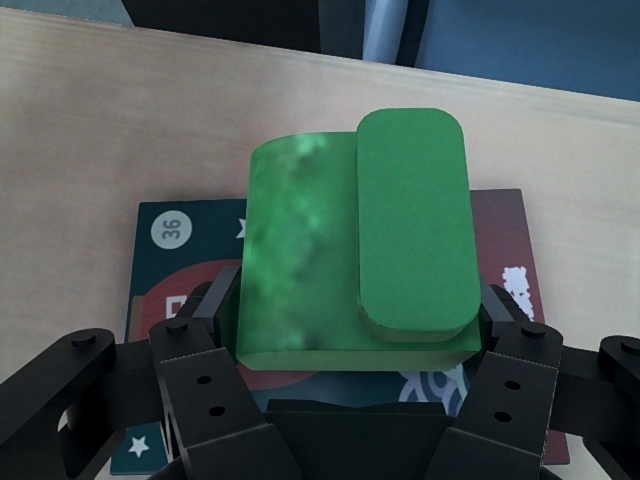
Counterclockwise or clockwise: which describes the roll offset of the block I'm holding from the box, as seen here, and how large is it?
Clockwise, 2.1°.
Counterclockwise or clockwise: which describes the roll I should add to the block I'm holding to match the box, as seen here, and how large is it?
Counterclockwise, 2.1°.
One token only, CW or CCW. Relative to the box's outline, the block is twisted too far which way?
CW
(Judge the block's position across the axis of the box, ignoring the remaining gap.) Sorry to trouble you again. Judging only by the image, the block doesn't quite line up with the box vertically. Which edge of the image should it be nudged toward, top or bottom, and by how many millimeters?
Bottom, 13 mm
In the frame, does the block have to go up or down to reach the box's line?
It has to go down in the frame.
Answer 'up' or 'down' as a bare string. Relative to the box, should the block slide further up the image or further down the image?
down
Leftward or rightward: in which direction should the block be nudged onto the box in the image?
Leftward
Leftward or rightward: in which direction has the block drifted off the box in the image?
Rightward
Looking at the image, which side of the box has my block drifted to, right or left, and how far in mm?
Right, 6 mm
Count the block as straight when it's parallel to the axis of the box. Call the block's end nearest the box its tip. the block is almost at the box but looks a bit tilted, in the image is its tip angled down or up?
its tip is angled down.
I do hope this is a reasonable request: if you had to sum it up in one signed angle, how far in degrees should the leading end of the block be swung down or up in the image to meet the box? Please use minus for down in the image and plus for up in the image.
+2.3°
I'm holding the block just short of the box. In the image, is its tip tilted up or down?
Down
